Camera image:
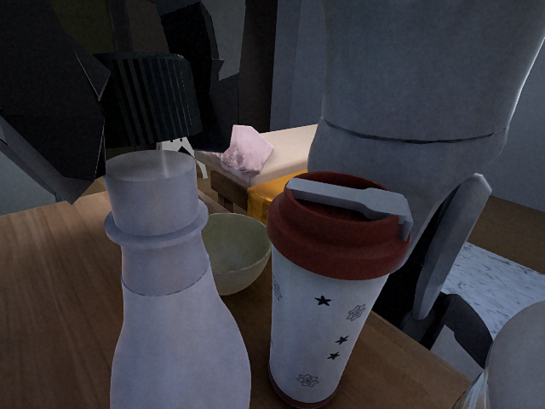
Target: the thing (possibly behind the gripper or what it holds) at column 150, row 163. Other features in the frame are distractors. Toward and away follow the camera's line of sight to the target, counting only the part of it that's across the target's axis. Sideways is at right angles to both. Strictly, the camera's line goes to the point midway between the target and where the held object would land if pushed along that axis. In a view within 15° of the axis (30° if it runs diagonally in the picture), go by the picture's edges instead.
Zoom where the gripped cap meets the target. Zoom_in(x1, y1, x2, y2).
zoom_in(40, 30, 230, 220)
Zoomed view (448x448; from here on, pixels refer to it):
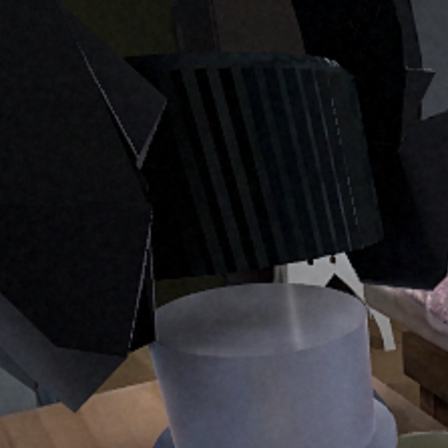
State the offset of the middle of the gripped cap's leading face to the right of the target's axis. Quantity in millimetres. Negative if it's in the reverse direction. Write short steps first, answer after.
Bottom at [254, 253], target at [261, 314]
Gap along the axis ≈ 8.0 mm
Pushed straight on, it lands at [263, 315]
Its miss has a component of 2.1 px right
Scale that way ≈ 8.49 px/mm
Offset = 2.1 / 8.49 = 0.2 mm
=> 0.2
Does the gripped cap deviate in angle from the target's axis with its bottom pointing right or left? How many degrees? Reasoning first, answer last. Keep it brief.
Bottom at [254, 253]
10 mm back along its center line: [230, 165]
If it were straight, that would be at [240, 166]
The difference has a component of 9.7 px left
At about 9.57 px/mm, that's 9.7 / 9.57 = 1.0 mm
Its tail end leans asin(1.0 / 10) = 6° that way, so its bottom points right
=> Right, 6°
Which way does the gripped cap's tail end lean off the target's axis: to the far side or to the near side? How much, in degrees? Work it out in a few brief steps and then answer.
If it were straight, the gripped cap would be seen about 75° from end-on
It's seen about 84° from end-on
Its tail end leans 84 - 75 = 9° to the far side, so its bottom points to the near side
=> Far side, 9°
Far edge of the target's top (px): [256, 283]
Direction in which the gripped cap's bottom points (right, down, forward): [0.09, 0.92, 0.39]
